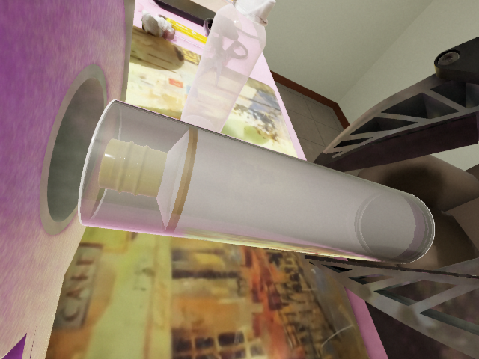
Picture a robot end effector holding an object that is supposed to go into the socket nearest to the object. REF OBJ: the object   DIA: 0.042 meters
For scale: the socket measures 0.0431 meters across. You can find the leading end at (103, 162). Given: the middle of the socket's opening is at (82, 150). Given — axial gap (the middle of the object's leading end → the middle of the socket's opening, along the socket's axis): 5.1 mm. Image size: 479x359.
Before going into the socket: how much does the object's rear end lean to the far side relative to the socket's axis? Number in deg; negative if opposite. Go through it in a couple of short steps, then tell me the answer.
If it were straight, the object would be seen about 81° from end-on
It's seen about 80° from end-on
Its rear end leans 81 - 80 = 1° to the near side, so its leading end points to the far side
So: -1

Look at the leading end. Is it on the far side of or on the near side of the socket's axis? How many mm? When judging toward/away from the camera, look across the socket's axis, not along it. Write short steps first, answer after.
Leading end at (103, 162), socket at (82, 150)
Gap along the axis ≈ 5.1 mm
Pushed straight in, it lands at (85, 158)
Its miss has a component of 4.8 px to the far side
Scale that way ≈ 0.85 px/mm
Offset = 4.8 / 0.85 = 5.6 mm
So: Far side, 5.6 mm

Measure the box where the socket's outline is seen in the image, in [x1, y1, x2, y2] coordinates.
[47, 77, 103, 222]

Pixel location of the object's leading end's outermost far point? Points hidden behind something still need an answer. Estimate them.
(113, 163)

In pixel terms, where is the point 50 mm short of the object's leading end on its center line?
(238, 191)

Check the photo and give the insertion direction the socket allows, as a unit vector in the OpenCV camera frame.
[-0.89, -0.22, -0.39]

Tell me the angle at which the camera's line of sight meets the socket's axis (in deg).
77°

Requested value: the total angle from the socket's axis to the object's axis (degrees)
1°
